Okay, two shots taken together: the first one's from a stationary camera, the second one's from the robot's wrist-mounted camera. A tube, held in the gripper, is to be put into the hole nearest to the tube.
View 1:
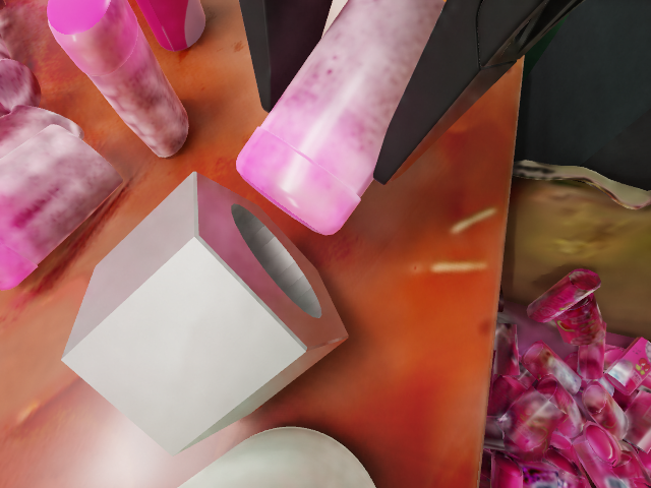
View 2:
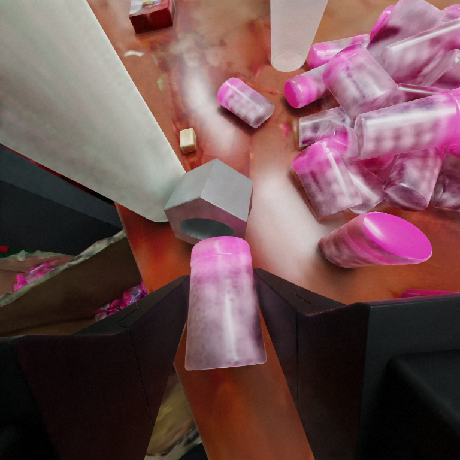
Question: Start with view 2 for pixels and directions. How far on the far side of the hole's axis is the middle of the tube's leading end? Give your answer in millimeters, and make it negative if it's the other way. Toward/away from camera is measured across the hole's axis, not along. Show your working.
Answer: View 2: leading end at [220, 243], hole at [206, 230]
View 1: leading end at [278, 205], hole at [276, 257]
Let g be the gap along the axis, d the offset away from view 2's camera, and s the offset to the right in view 2
s ≈ 11.6 mm
In view 2 it looks 5.5 mm out along the axis: 0.83 g + 0.56 d - 0.03 s = 5.5
In view 1 it looks -11.0 mm across the axis (down is positive): 0.62 d - 0.79 s = -11.0
Solving: g = 9.0 mm, d = -3.0 mm
So: -3.0
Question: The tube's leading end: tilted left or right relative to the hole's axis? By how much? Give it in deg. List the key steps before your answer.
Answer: Leading end at [220, 243]
50 mm back along its center line: [224, 331]
If it were straight, that would be at [198, 329]
The difference has a component of 24.6 px right
At about 2.06 px/mm, that's 24.6 / 2.06 = 11.9 mm
Its tail end leans asin(11.9 / 50) = 14° that way, so its leading end points left
So: Left, 14°
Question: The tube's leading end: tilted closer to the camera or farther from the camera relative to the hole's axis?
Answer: Farther
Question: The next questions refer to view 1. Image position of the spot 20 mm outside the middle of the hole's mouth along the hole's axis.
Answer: [331, 210]
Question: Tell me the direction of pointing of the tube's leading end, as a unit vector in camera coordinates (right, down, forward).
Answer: [-0.59, 0.81, 0.07]
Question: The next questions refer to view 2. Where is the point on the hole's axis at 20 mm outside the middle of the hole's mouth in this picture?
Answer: [198, 255]
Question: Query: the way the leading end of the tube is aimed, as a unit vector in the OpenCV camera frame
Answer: [-0.08, -0.79, 0.61]
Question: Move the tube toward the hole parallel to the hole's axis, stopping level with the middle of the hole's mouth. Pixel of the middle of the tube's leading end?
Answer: [223, 232]
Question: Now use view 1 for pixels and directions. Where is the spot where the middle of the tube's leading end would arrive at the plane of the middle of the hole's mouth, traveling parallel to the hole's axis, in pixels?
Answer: [255, 226]
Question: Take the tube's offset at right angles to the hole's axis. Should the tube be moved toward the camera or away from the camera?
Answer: toward the camera
